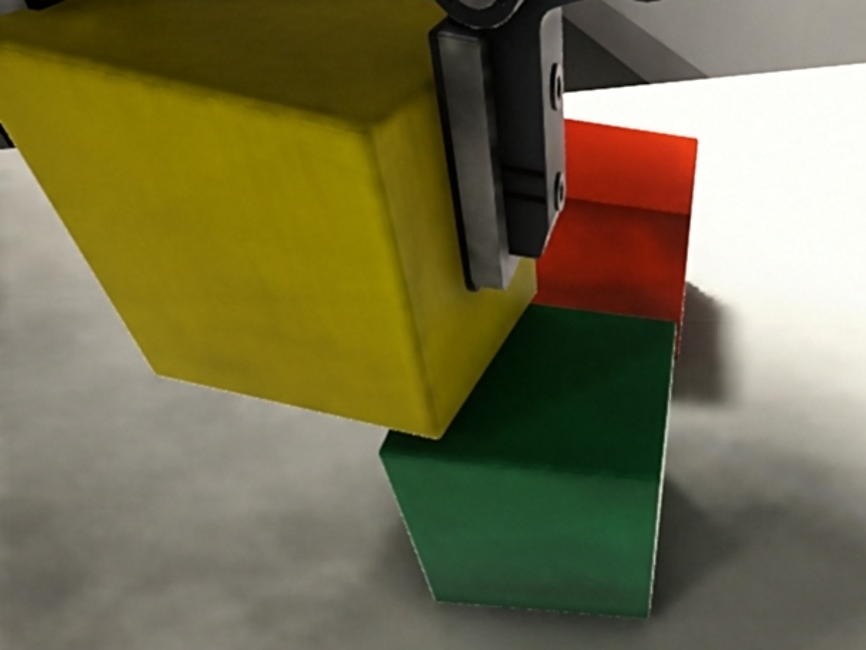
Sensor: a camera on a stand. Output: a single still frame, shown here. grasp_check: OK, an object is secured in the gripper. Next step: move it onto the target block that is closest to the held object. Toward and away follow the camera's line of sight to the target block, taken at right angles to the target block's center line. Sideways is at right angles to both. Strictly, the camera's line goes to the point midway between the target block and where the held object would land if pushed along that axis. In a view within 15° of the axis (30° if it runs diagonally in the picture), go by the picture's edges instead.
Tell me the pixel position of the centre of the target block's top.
(546, 377)

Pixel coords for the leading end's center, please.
(369, 329)

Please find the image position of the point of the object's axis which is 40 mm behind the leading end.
(302, 98)

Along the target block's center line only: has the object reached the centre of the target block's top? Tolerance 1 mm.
No

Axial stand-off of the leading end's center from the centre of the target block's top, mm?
3.8 mm

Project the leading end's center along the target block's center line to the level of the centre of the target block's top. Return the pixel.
(375, 345)

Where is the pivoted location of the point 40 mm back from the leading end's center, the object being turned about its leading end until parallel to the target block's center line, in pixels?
(294, 99)

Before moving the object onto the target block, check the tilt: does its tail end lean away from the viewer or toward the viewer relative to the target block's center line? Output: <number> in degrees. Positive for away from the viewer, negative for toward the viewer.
+1

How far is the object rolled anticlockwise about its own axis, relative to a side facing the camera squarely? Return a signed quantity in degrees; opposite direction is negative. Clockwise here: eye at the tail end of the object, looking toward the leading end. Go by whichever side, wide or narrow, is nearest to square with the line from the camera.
-36

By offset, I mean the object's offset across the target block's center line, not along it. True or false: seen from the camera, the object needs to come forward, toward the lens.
True

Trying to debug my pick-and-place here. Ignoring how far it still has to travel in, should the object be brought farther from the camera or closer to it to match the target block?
Closer

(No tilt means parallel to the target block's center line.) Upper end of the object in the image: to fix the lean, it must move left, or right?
left

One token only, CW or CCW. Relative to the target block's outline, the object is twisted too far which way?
CW

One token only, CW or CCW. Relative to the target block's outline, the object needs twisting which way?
CCW

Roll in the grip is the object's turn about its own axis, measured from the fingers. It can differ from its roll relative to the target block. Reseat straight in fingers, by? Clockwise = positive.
-8°

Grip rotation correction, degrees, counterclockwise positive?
+8°

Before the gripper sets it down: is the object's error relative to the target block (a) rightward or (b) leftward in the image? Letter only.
b

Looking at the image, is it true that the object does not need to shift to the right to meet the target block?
No

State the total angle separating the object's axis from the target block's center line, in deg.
2 degrees
